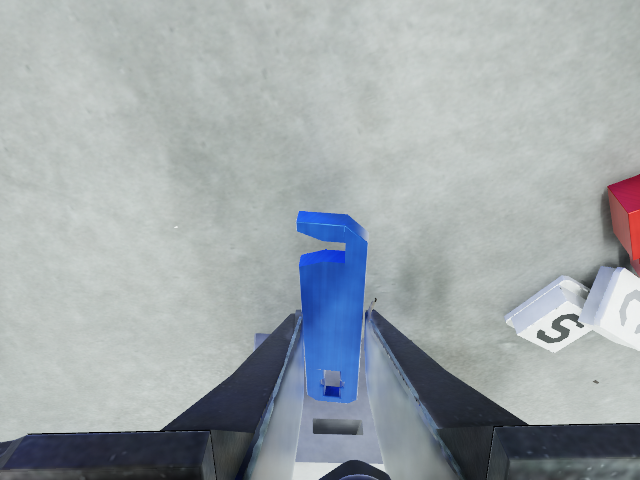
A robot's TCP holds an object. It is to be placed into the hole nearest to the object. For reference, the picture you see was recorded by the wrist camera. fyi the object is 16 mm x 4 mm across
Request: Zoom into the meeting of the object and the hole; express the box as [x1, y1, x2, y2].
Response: [210, 300, 390, 480]
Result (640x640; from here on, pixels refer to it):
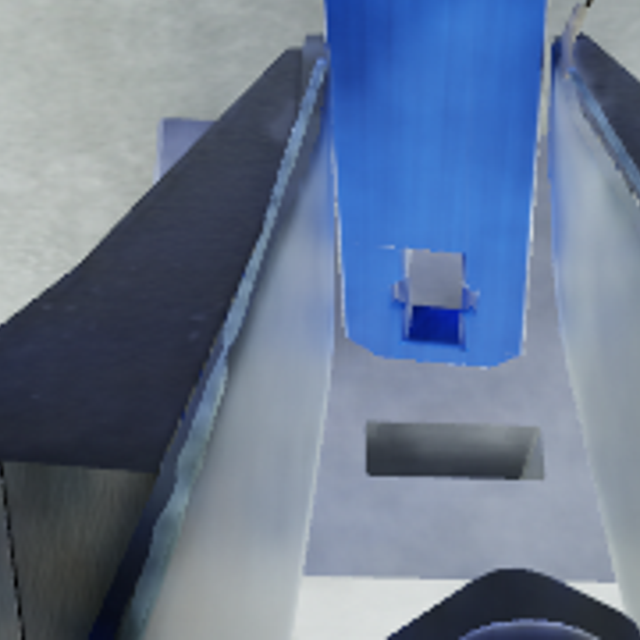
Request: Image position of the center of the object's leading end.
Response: (435, 344)
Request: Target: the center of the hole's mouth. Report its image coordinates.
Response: (454, 450)
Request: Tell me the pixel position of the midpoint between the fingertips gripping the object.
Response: (436, 103)
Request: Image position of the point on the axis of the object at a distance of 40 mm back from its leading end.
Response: (436, 76)
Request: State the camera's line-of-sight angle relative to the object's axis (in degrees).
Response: 28.9°
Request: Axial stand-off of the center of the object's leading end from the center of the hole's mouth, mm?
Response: 19.4 mm
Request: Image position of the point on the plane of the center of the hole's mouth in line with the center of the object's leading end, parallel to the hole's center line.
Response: (411, 448)
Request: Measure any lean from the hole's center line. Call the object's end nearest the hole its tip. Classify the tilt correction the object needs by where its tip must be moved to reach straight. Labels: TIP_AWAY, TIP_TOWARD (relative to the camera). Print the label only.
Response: TIP_TOWARD
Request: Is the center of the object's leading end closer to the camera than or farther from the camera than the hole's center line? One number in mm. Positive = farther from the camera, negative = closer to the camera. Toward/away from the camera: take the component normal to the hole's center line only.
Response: -1.1
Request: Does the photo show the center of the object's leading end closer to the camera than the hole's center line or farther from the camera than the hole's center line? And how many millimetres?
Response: closer, 1.1 mm
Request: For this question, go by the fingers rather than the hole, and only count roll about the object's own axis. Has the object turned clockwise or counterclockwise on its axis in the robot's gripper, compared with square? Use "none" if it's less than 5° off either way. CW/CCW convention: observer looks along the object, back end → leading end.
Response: clockwise
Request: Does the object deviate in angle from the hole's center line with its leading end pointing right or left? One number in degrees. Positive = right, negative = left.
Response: 6.4
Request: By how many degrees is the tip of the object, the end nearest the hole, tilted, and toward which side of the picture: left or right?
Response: 6.4° to the right
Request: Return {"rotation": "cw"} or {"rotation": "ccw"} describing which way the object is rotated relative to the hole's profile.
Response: {"rotation": "cw"}
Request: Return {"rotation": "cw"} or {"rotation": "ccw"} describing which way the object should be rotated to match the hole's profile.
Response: {"rotation": "ccw"}
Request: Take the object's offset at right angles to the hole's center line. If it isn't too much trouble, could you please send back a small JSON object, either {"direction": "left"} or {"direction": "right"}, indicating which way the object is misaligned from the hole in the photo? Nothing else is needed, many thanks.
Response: {"direction": "left"}
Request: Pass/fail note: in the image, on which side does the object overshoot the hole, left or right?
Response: Left
